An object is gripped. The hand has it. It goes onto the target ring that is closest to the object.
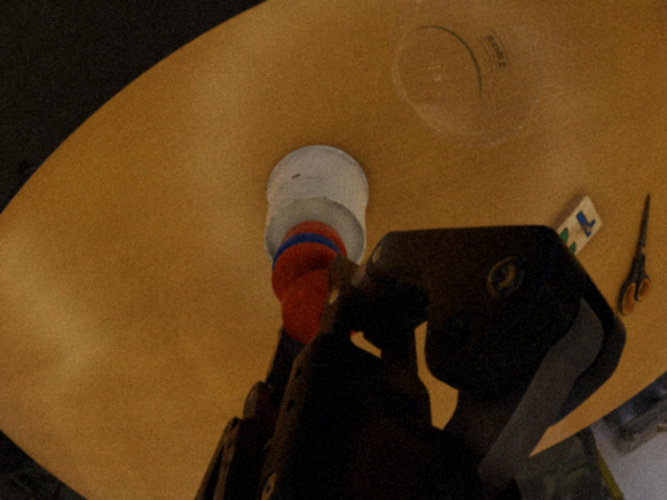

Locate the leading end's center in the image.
(322, 303)
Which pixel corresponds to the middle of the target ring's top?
(309, 284)
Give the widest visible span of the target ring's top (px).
77 px
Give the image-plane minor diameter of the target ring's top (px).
64 px
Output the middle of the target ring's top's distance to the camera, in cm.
15.8 cm
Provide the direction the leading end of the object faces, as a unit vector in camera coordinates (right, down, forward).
[-0.23, -0.48, 0.85]
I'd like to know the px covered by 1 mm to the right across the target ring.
2.1
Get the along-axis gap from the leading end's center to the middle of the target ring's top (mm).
15.4 mm
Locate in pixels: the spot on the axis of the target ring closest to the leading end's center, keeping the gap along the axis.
(308, 303)
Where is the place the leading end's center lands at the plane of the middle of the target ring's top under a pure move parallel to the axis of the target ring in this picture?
(322, 285)
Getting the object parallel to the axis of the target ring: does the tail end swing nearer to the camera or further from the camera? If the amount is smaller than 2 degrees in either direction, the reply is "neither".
nearer
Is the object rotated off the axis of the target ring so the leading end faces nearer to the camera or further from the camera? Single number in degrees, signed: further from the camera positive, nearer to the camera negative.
-3
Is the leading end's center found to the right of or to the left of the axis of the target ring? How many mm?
right, 6.4 mm
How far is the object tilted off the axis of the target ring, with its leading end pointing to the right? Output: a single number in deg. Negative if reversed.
-12
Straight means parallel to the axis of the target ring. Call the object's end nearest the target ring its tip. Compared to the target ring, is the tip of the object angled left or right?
Left.
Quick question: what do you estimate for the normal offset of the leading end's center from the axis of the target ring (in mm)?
6.4 mm
